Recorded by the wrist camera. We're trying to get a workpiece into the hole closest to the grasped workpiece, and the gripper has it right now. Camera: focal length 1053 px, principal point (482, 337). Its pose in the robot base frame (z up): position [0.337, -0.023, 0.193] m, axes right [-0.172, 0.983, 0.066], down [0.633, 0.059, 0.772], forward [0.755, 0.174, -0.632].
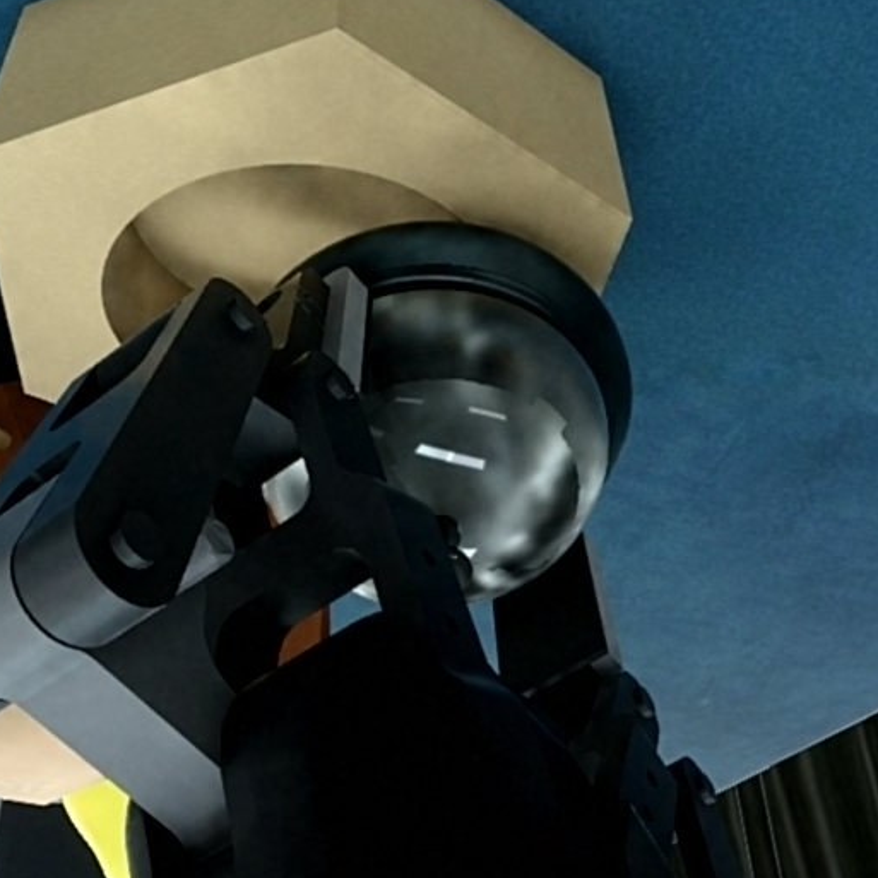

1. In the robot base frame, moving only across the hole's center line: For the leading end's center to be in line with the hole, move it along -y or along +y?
-y

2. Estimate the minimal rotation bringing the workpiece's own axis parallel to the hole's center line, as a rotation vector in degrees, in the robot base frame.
[-3, 22, 0]

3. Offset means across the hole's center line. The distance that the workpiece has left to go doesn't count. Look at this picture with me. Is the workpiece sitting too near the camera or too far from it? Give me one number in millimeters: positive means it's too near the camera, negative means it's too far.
-4.8 mm

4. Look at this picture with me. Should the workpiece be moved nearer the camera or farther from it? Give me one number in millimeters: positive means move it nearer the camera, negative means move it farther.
+4.8 mm

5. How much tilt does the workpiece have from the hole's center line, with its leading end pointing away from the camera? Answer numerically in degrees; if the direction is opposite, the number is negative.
22

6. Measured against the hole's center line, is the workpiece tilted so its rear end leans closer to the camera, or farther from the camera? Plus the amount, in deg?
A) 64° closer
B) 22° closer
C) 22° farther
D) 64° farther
B

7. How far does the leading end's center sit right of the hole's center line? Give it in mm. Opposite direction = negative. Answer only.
25.8

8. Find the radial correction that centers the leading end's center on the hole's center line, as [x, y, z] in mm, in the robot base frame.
[-2.5, -26.1, 0.0]

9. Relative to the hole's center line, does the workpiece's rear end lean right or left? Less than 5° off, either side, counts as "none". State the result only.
none

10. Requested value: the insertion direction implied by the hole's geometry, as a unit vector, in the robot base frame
[0.00, 0.00, -1.00]
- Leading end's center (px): (432, 403)
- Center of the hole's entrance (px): (308, 313)
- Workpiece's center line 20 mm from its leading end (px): (435, 460)
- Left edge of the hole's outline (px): (104, 312)
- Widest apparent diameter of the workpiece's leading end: 400 px
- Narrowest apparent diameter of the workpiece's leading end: 338 px
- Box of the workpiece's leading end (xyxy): [231, 218, 629, 558]
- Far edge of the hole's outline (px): (315, 426)
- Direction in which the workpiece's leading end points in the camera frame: [-0.07, -0.48, 0.88]
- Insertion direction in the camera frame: [-0.07, -0.77, 0.63]
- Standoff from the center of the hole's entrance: 20.1 mm
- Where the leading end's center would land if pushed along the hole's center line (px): (429, 328)
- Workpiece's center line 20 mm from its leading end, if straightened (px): (436, 488)
